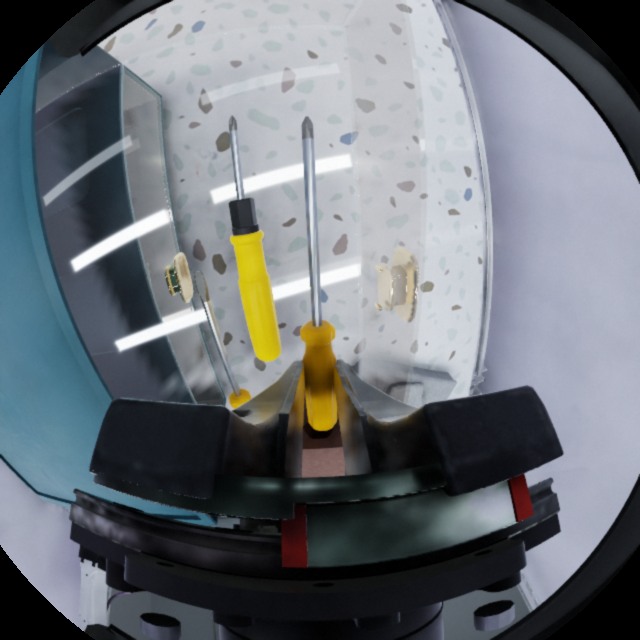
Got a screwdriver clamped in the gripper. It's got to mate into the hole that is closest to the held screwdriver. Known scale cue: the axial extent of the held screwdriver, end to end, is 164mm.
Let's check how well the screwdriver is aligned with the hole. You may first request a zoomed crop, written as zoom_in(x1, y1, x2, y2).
zoom_in(280, 320, 400, 440)
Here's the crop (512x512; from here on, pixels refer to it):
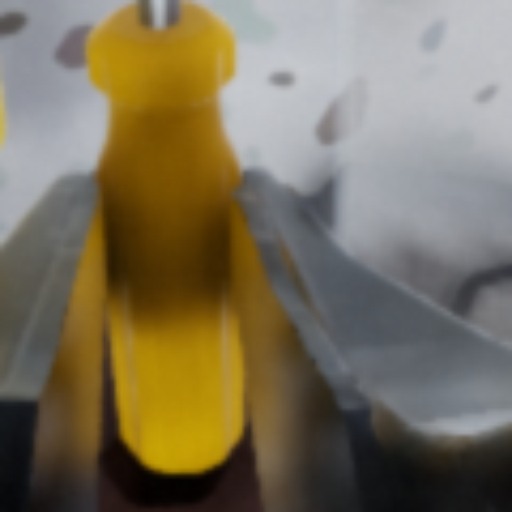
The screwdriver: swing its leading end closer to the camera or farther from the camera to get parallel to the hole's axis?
Farther
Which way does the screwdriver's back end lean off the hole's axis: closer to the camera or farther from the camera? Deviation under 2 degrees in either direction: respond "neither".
Farther
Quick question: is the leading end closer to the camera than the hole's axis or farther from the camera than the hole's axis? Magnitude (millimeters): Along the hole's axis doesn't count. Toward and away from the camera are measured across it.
2.4 mm farther
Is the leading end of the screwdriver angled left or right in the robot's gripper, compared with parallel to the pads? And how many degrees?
0 degrees
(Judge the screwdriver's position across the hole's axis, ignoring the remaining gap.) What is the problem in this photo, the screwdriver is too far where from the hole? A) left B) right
B
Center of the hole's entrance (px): (166, 459)
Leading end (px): (182, 436)
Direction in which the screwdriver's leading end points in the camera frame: [0.04, 0.90, 0.42]
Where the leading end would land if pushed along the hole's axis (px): (183, 445)
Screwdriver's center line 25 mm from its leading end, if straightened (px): (175, 315)
